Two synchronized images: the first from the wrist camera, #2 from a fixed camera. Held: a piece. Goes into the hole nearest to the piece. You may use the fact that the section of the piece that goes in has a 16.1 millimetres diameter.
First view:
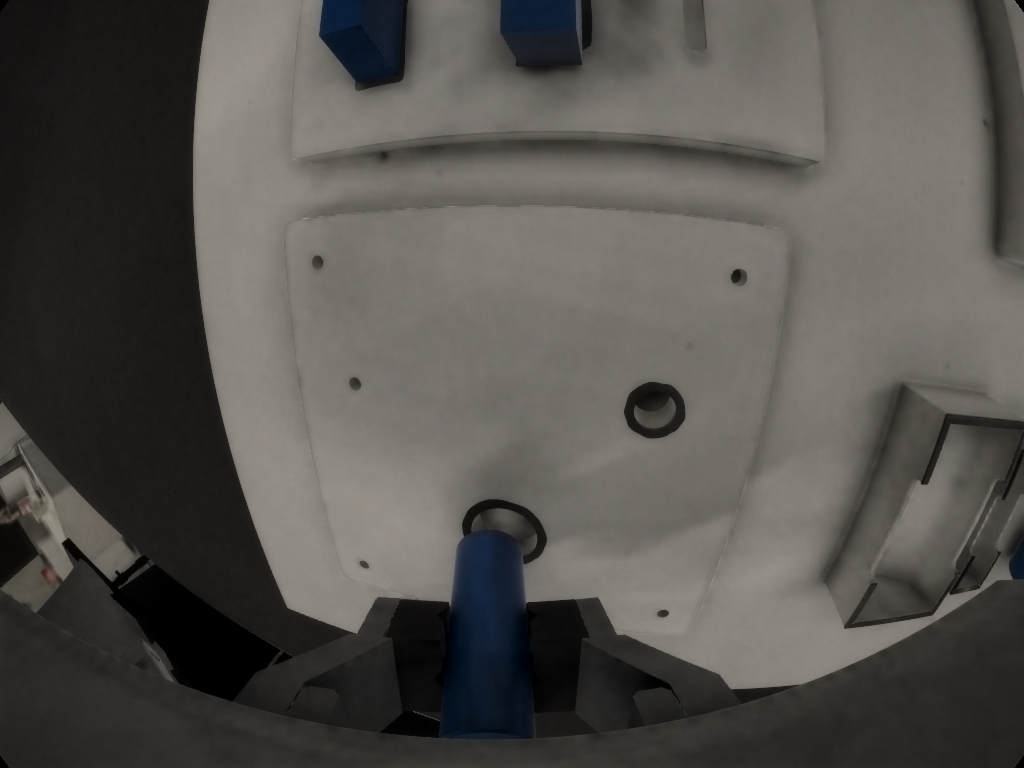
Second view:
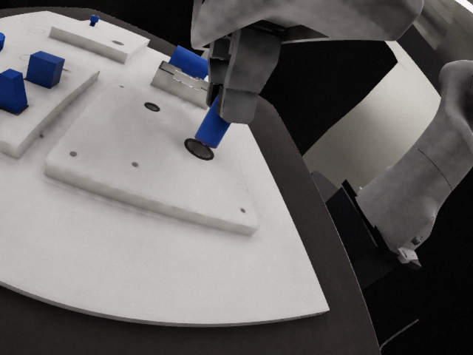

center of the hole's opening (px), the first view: [503, 535]
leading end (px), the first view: [489, 552]
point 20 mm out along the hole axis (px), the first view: [483, 591]
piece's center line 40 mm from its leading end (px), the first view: [488, 699]
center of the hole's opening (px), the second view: [199, 148]
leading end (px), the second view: [205, 142]
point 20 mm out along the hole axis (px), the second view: [214, 124]
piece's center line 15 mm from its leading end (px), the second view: [216, 121]
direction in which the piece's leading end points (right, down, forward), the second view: [-0.50, 0.83, 0.27]
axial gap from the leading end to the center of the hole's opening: 7.0 mm
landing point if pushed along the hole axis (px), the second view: [200, 150]
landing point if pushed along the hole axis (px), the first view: [496, 535]

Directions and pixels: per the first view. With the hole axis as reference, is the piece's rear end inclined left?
no

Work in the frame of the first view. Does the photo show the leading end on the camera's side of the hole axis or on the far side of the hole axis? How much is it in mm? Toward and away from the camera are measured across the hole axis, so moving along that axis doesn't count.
far side, 0.9 mm
